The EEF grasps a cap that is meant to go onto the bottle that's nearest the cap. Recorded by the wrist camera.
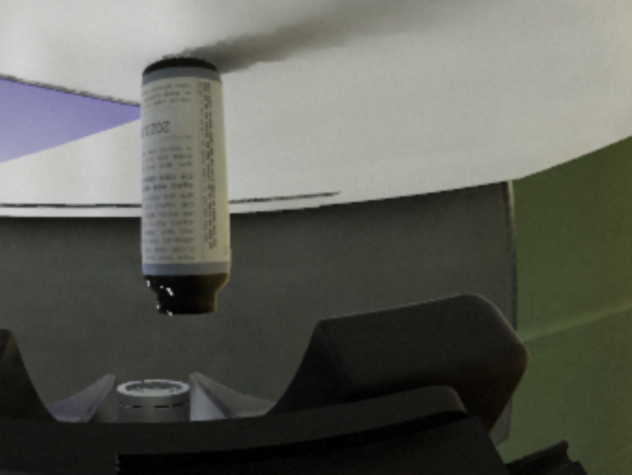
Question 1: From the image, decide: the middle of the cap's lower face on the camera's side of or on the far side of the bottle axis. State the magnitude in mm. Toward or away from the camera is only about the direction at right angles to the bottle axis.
Unclear from this view: probably between 4.0 mm to the far side and 24.0 mm to the far side. A closer look or another angle would help.
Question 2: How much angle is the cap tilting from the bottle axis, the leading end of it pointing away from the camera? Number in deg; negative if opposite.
0
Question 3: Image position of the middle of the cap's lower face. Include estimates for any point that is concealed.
(153, 387)
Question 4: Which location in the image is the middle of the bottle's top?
(187, 311)
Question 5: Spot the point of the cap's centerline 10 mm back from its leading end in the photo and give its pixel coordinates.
(153, 419)
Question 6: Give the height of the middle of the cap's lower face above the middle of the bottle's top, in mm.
23.8 mm
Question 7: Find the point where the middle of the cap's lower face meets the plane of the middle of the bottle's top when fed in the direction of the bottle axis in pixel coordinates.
(153, 309)
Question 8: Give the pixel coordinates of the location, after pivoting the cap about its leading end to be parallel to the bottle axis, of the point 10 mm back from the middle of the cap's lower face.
(153, 419)
